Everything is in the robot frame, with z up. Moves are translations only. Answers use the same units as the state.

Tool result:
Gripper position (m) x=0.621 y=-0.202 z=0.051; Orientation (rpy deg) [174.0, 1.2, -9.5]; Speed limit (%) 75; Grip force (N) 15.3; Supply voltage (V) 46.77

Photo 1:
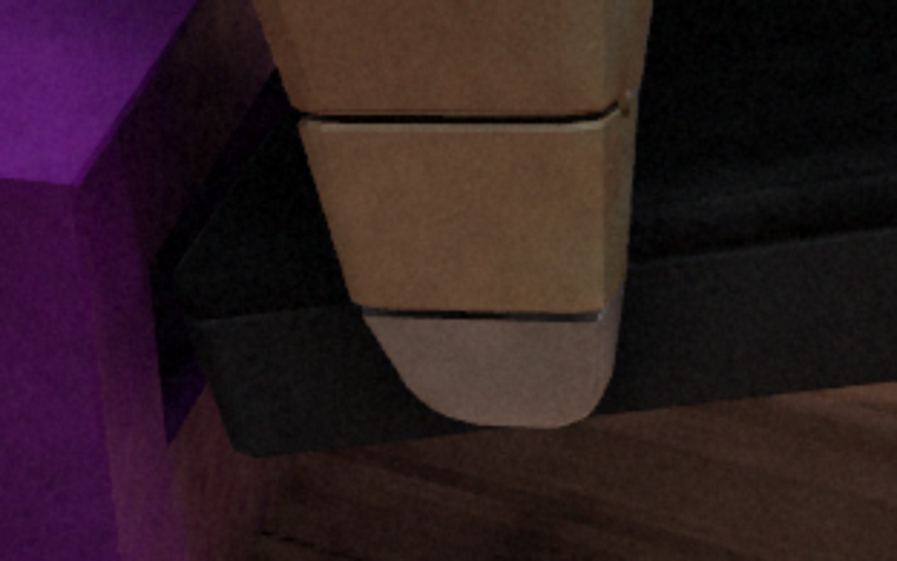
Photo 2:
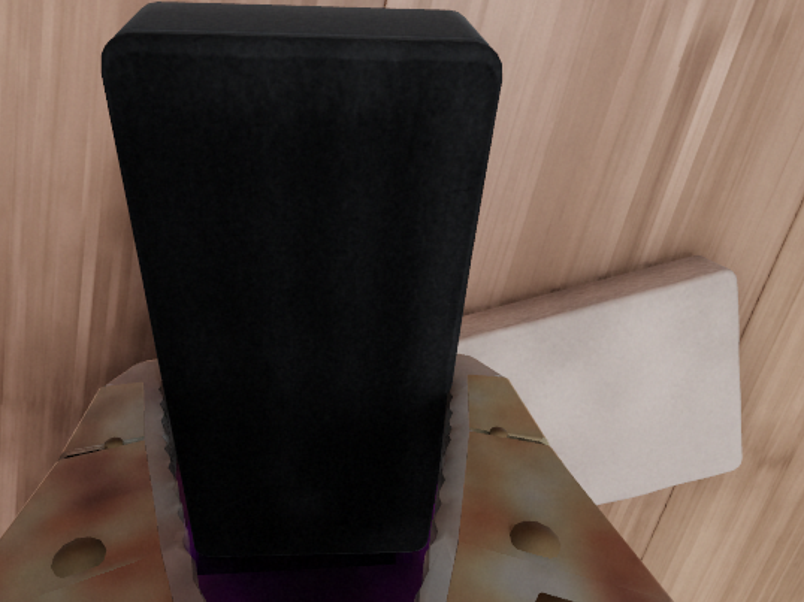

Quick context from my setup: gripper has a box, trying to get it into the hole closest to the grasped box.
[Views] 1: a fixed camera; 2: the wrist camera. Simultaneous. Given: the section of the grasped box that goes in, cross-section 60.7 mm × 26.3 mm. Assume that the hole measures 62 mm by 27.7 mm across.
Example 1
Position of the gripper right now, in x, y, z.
x=0.621 y=-0.202 z=0.051
